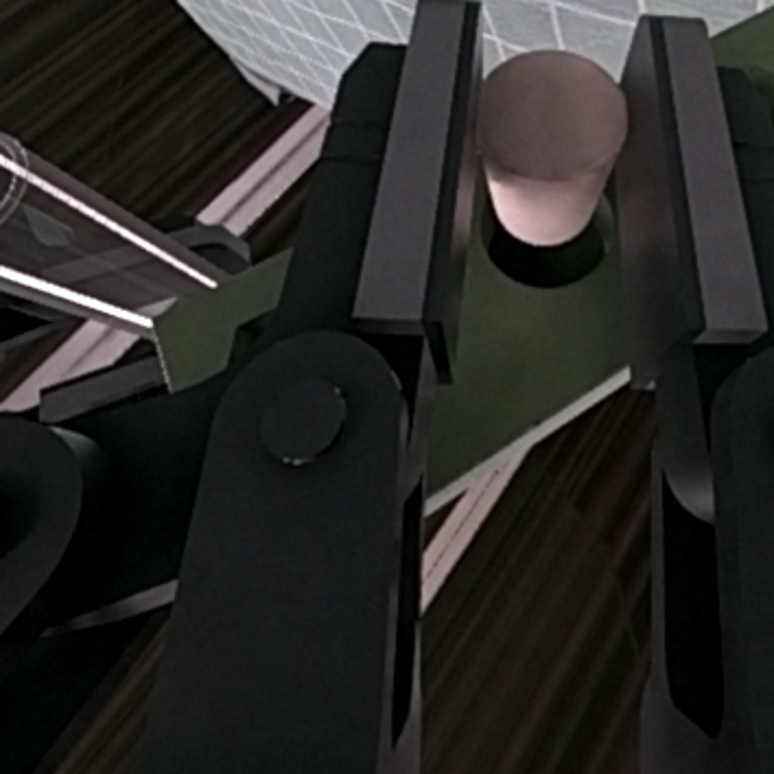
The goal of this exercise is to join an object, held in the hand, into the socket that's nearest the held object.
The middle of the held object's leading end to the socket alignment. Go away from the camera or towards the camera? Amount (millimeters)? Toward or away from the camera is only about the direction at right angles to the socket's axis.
Towards, 2 mm
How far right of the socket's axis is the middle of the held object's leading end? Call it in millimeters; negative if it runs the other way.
0
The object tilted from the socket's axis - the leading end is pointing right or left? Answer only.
Left
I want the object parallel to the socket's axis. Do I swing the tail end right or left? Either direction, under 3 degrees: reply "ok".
ok
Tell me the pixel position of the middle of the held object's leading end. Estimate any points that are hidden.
[544, 199]
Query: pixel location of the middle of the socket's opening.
[546, 222]
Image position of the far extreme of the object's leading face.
[544, 156]
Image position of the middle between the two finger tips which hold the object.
[555, 103]
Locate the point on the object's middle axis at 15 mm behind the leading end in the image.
[547, 155]
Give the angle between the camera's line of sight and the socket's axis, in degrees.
22 degrees
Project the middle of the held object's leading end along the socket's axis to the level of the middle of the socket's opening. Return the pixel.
[544, 212]
